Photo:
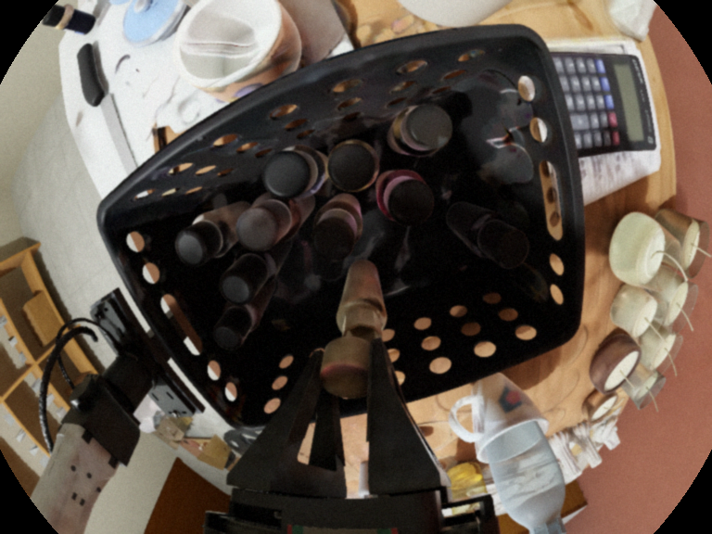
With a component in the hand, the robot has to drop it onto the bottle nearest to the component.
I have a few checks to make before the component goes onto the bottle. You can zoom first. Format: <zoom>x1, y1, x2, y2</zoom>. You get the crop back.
<zoom>300, 300, 400, 400</zoom>
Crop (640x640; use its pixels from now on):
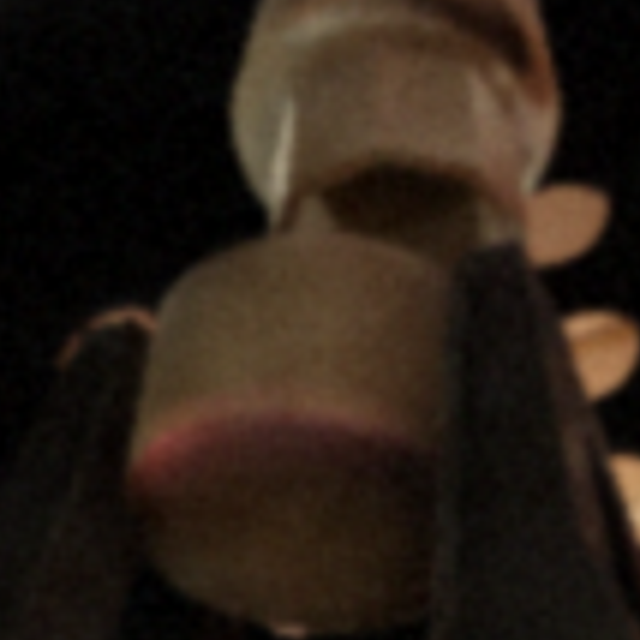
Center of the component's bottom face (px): (327, 350)
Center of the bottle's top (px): (395, 254)
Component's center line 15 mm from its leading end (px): (309, 490)
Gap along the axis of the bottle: 12.6 mm
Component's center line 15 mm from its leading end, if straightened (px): (322, 482)
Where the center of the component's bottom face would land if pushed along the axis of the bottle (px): (330, 254)
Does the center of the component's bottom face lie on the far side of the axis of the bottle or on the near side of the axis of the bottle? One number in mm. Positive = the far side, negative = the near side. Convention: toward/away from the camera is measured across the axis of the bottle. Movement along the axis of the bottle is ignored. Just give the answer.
0.1
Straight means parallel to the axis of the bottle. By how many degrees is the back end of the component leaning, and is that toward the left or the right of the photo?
4°, toward the left.
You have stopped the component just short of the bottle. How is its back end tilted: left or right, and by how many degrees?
Left, 4°
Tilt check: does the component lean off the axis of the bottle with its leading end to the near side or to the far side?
Near side
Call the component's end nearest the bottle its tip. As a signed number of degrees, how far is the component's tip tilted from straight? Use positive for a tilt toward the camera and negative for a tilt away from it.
+3°
